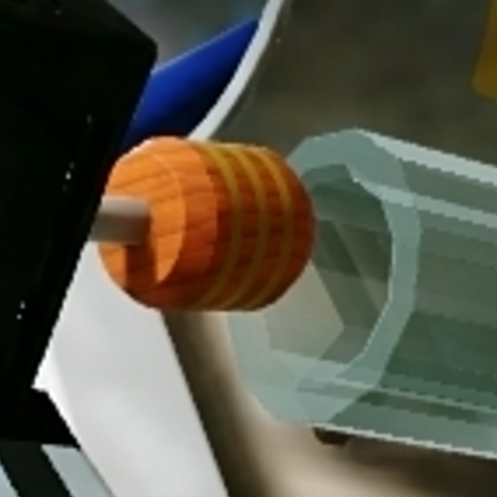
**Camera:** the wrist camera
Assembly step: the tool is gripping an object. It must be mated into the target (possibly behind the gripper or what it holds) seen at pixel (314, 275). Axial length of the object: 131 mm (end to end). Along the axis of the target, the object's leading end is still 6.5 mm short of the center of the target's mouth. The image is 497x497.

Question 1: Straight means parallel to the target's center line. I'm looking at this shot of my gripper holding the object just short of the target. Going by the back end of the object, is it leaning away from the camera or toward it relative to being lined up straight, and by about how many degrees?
Toward the camera, 10°

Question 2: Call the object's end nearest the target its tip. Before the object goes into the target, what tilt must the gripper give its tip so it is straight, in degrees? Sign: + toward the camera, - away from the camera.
+10°

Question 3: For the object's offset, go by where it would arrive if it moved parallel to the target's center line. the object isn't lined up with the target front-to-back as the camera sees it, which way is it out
back, away from the camera

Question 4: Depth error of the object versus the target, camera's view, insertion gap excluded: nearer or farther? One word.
farther

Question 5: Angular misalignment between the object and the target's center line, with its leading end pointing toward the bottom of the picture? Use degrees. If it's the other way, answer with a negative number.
-7

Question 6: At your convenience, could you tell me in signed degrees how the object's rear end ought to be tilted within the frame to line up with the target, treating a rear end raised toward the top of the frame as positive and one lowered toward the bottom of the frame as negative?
+7°

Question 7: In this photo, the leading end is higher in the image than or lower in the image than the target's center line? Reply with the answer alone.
Higher

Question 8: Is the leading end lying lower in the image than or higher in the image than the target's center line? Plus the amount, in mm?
Higher, 5.2 mm
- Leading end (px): (266, 230)
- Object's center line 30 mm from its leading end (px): (115, 220)
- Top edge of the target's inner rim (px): (339, 166)
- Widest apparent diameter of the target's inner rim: 223 px
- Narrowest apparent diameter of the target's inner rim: 137 px
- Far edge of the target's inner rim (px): (251, 259)
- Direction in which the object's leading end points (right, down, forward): [0.86, 0.06, 0.51]
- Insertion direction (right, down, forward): [0.91, 0.20, 0.37]
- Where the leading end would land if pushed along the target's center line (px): (299, 238)
